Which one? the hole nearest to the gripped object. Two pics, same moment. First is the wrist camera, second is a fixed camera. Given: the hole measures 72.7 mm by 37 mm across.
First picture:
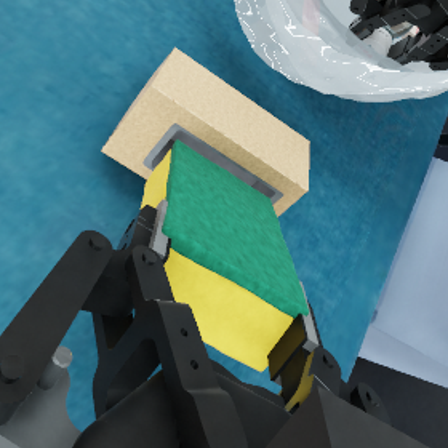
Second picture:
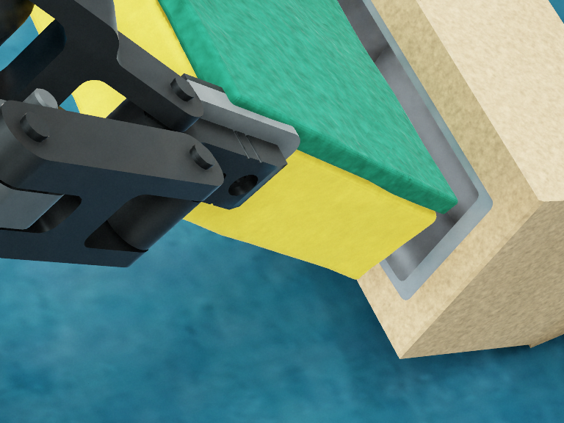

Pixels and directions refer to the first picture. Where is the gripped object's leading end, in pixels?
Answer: (208, 190)
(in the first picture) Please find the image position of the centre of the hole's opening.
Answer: (212, 179)
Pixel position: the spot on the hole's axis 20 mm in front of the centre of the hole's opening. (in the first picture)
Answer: (205, 203)
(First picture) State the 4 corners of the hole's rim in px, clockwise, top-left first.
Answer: (179, 128), (276, 192), (241, 224), (148, 164)
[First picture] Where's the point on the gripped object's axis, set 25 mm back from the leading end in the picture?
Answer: (209, 211)
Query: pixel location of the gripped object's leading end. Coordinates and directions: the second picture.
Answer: (345, 135)
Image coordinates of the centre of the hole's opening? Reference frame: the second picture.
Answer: (372, 129)
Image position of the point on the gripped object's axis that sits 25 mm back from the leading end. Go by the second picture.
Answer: (293, 110)
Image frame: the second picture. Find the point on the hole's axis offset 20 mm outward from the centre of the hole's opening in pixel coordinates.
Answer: (312, 130)
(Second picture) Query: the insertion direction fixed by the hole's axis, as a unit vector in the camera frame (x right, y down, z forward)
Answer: [0.77, -0.03, 0.64]
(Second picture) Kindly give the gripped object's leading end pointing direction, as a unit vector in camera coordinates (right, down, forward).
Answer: [0.52, 0.20, 0.83]
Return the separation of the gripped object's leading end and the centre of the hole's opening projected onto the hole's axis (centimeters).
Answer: 0.85
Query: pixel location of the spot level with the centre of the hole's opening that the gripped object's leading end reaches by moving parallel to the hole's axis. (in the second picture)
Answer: (370, 135)
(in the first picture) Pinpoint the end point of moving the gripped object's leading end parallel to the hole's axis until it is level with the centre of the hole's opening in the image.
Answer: (211, 180)
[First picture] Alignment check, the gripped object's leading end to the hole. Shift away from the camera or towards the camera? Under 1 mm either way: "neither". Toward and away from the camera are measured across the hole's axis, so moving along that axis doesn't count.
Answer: towards
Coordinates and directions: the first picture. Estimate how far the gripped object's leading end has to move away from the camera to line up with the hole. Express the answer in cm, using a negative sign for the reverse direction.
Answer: -0.16
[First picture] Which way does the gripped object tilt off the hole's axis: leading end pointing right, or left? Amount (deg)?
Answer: 9° left
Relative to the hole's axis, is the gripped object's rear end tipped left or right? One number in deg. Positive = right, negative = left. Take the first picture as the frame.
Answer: 9
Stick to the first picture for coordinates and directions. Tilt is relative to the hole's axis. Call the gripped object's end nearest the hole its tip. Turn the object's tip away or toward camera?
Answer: toward
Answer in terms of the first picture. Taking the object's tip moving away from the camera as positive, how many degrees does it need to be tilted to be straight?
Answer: -21°
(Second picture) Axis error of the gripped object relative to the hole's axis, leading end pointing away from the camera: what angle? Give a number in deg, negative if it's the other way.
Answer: 18
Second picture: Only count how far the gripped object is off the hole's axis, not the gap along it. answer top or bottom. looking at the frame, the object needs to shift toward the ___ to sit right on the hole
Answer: top
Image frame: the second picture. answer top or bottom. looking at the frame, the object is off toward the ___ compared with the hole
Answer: bottom
